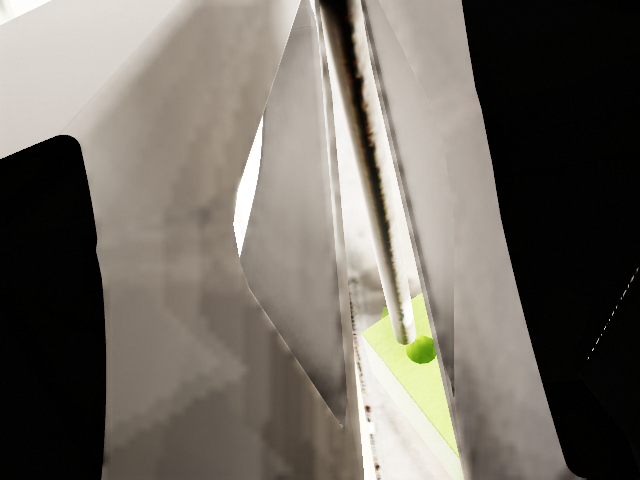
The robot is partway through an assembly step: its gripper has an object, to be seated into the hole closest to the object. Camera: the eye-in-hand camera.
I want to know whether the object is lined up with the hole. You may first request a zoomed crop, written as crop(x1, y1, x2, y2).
crop(360, 270, 460, 370)
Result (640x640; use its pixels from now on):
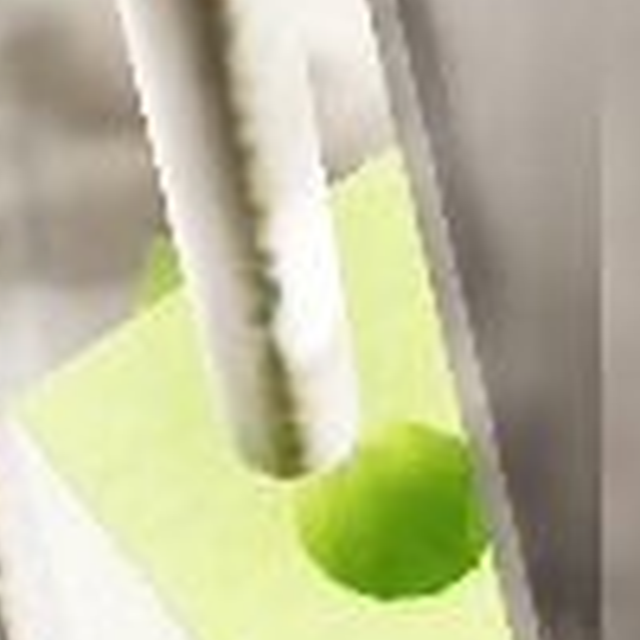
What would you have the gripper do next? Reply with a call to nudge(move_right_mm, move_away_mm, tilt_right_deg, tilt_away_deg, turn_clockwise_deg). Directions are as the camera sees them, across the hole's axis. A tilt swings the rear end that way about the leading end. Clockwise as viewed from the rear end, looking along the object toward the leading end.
nudge(4.5, -1.5, 1, 6, 0)
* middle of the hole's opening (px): (396, 509)
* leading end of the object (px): (291, 416)
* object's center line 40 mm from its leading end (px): (218, 46)
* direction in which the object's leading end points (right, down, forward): [0.20, 0.52, 0.83]
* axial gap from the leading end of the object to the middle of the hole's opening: 8 mm
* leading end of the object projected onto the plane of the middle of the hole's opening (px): (304, 493)
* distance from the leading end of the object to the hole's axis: 5 mm
